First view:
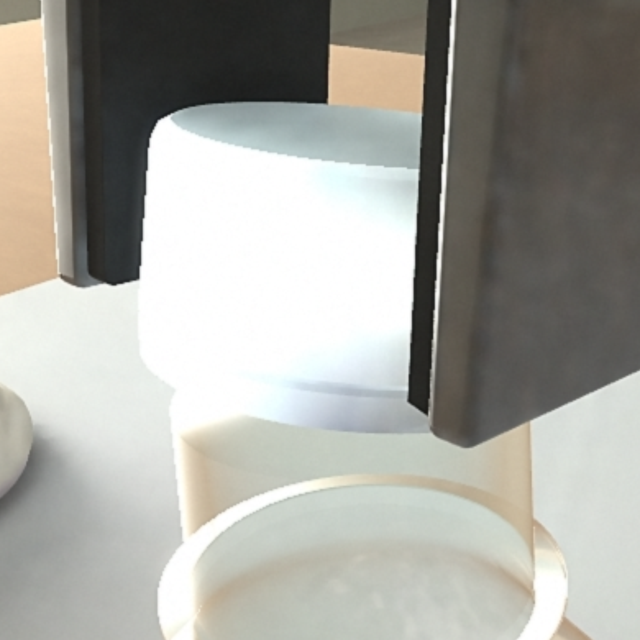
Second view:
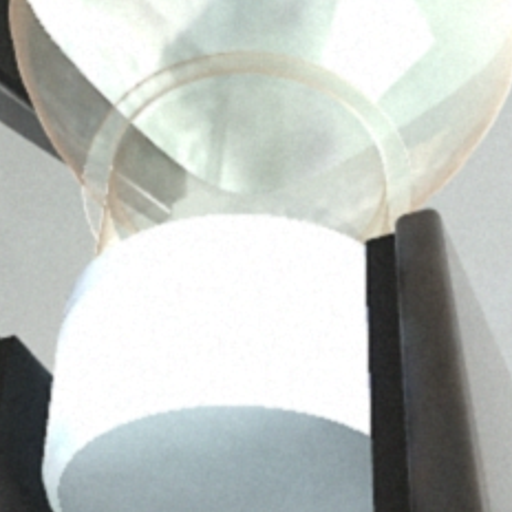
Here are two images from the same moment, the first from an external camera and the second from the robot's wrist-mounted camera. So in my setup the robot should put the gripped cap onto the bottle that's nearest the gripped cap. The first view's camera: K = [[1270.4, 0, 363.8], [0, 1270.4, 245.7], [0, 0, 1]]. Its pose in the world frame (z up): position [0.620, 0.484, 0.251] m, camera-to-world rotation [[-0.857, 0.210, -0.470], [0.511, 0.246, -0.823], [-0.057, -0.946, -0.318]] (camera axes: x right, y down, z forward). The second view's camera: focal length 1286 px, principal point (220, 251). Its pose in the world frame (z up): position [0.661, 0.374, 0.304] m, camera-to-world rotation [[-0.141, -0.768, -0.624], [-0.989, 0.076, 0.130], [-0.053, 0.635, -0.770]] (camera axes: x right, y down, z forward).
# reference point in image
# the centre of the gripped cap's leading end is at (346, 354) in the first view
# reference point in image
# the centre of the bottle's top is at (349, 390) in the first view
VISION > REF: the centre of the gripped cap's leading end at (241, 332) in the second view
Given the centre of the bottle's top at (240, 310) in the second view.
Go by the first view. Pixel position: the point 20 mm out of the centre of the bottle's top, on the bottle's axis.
(335, 180)
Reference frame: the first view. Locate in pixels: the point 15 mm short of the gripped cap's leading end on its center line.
(362, 193)
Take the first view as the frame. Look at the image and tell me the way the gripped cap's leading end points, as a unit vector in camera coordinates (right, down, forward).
[-0.09, 0.97, 0.23]
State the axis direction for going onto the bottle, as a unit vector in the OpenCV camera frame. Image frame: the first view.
[0.06, 0.95, 0.32]
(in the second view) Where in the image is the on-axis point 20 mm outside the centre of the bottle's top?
(232, 450)
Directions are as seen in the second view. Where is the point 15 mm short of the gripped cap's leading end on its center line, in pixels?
(238, 455)
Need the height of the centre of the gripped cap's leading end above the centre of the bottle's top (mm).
3.5
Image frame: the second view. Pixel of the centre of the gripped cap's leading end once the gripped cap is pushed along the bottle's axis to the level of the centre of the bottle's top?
(242, 310)
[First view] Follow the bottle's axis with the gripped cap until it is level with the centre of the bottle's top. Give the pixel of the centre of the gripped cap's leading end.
(349, 389)
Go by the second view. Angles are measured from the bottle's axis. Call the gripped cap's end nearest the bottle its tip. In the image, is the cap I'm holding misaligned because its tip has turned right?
No
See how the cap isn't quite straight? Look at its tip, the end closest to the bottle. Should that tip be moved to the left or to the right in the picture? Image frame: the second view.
Right
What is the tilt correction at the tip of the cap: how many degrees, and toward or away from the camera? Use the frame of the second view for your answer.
10° away from the camera
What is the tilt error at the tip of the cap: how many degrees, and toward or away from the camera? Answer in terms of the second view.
10° toward the camera
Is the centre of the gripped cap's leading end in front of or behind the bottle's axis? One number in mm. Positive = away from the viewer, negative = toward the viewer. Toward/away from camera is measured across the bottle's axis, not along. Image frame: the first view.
0.2
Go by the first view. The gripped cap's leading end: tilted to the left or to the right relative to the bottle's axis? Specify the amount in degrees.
9° left
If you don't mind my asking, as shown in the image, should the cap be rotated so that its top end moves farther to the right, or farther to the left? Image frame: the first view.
Its top end should move 9° farther to the left.
